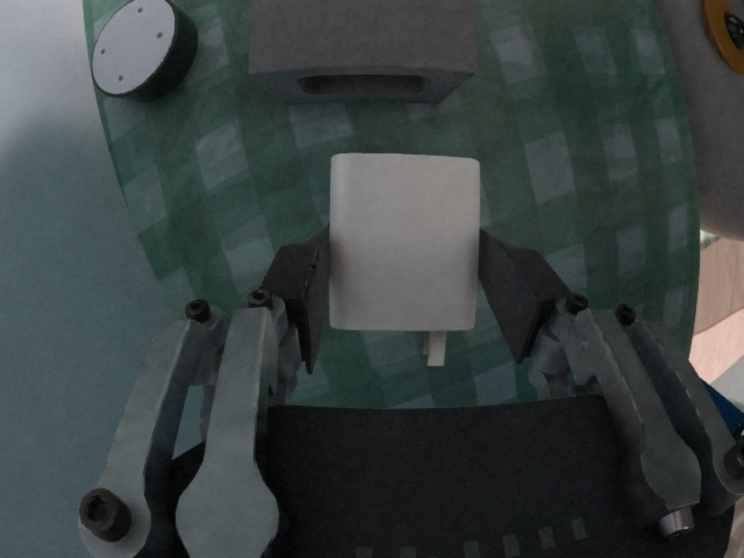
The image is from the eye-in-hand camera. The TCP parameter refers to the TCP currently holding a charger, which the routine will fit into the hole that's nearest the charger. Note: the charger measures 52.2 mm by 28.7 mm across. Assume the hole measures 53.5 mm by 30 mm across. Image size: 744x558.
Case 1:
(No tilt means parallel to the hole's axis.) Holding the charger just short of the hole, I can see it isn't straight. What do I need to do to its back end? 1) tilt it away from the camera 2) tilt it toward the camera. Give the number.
1

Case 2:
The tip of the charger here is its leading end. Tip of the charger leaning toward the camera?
No

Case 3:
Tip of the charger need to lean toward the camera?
Yes

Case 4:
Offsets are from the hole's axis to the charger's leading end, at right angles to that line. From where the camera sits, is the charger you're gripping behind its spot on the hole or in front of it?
In front

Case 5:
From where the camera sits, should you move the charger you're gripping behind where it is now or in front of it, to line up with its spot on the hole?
Behind

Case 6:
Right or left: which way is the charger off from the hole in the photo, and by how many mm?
Right, 15.6 mm

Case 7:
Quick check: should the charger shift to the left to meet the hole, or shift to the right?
It should shift to the left.

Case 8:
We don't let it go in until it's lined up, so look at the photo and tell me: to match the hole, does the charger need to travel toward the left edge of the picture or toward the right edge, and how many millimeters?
Toward the left edge, 15.6 mm
